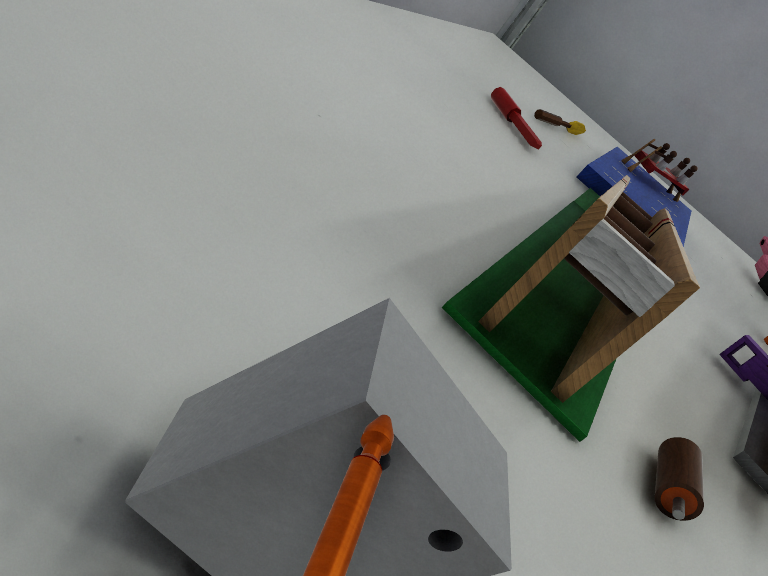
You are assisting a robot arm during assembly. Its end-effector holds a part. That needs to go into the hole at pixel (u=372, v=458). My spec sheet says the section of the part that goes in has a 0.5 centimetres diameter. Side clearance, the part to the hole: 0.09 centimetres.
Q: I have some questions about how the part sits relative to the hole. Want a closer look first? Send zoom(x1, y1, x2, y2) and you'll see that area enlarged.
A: zoom(200, 256, 520, 576)
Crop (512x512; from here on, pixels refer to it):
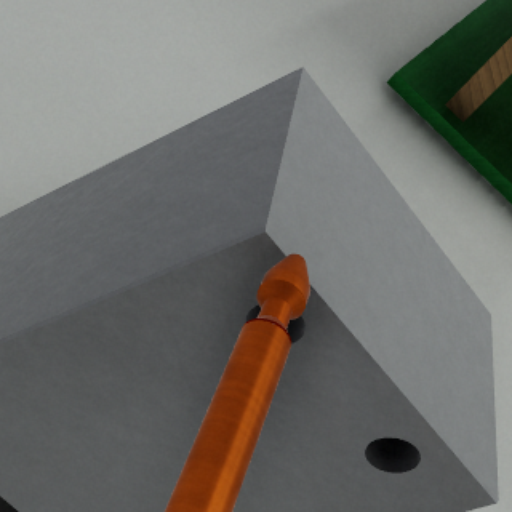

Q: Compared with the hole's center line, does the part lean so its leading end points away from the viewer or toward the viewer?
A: away

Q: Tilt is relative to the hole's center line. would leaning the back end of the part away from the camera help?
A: yes

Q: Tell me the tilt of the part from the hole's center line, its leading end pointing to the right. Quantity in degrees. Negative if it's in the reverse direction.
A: 7.3

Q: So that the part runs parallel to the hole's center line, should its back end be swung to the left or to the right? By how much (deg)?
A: right, 7.3 deg

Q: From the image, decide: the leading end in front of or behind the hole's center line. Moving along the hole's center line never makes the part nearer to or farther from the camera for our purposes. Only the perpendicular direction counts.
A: in front

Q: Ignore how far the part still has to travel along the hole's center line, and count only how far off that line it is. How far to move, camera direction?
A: 12.1 mm away from the camera.

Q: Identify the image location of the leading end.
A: (296, 260)

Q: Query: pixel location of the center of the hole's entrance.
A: (275, 324)

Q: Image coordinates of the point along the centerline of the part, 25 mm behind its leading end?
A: (221, 453)

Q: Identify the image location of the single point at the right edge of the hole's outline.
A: (305, 330)

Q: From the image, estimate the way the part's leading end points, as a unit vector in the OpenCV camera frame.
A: [0.25, -0.47, 0.85]

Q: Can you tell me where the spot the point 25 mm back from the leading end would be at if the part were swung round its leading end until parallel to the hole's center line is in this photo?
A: (256, 471)

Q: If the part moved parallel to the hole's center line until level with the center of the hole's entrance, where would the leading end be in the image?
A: (298, 249)

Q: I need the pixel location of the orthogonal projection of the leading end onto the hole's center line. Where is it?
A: (273, 335)
